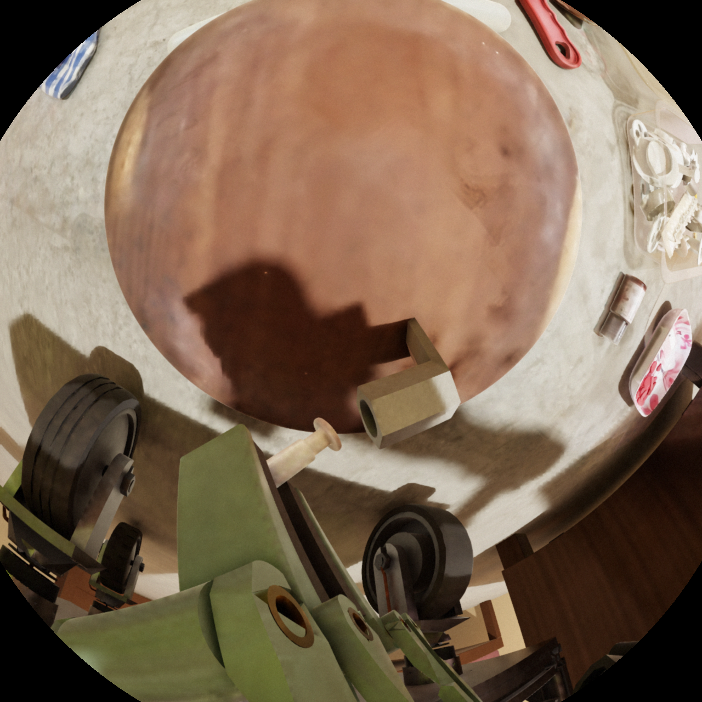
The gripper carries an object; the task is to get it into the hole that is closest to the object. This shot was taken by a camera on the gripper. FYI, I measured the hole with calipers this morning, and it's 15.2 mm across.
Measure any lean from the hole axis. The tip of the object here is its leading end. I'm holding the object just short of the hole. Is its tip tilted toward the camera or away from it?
Away from the camera.
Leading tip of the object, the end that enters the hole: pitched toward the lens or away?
Away
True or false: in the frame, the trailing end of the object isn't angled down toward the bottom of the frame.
False
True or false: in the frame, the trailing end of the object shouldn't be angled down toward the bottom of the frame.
True
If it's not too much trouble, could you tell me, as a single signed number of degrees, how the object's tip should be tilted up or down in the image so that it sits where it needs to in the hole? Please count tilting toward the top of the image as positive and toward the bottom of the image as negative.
-16°
